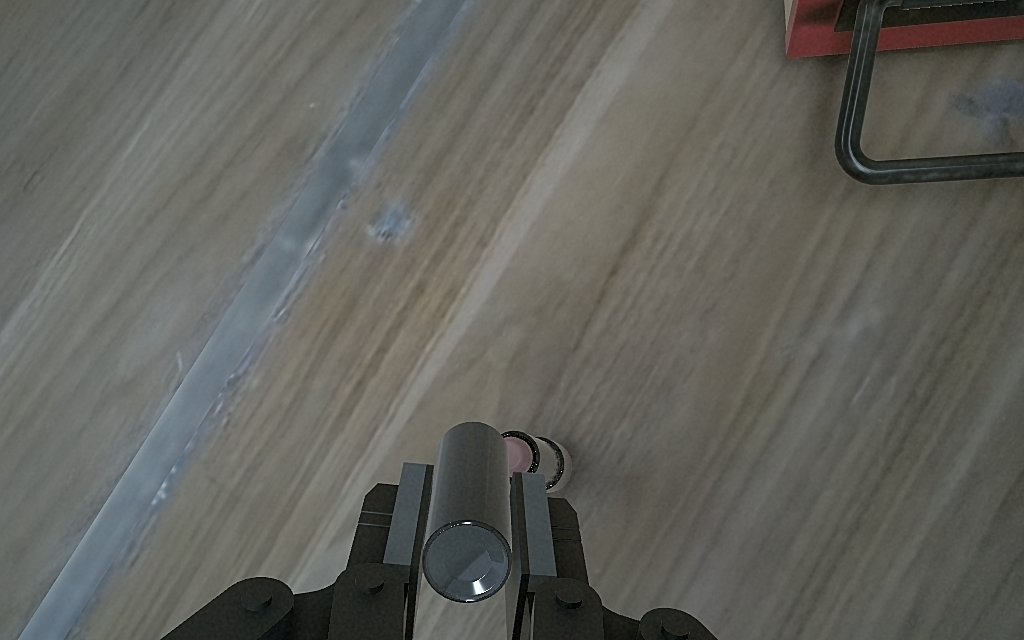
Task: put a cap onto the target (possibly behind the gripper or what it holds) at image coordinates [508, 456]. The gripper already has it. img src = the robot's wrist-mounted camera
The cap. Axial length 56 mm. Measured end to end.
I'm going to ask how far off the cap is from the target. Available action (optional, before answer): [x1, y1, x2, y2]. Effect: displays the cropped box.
[400, 360, 580, 540]
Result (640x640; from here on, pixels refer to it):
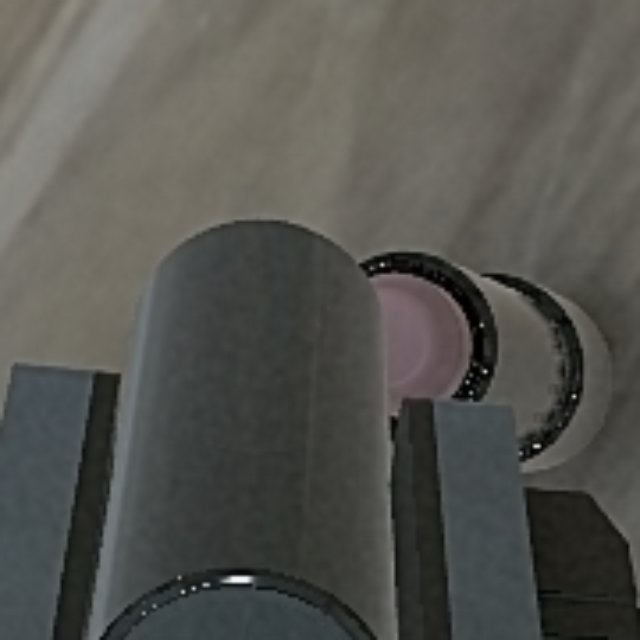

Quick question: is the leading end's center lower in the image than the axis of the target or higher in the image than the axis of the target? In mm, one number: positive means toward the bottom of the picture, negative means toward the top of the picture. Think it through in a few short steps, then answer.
Leading end at [258, 339], target at [385, 341]
Gap along the axis ≈ 27.9 mm
Pushed straight on, it lands at [342, 358]
Its miss has a component of 16.5 px toward the bottom of the picture
Scale that way ≈ 12.39 px/mm
Offset = 16.5 / 12.39 = 1.3 mm
Final answer: +1.3

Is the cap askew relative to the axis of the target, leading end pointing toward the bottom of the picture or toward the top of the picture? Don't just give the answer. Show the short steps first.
Leading end at [258, 339]
30 mm back along its center line: [249, 517]
If it were straight, that would be at [144, 312]
The difference has a component of 204.4 px toward the bottom of the picture
At about 15.89 px/mm, that's 204.4 / 15.89 = 12.9 mm
Its rear end leans asin(12.9 / 30) = 25° that way, so its leading end points toward the top of the picture
Final answer: up

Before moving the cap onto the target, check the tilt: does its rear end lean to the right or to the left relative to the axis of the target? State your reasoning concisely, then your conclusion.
Leading end at [258, 339]
30 mm back along its center line: [249, 517]
If it were straight, that would be at [144, 312]
The difference has a component of 93.4 px to the right
At about 15.14 px/mm, that's 93.4 / 15.14 = 6.2 mm
Its rear end leans asin(6.2 / 30) = 12° that way, so its leading end points to the left
Final answer: right
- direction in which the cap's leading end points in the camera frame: [-0.02, -0.23, 0.97]
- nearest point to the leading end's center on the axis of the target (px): [306, 320]
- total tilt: 28°
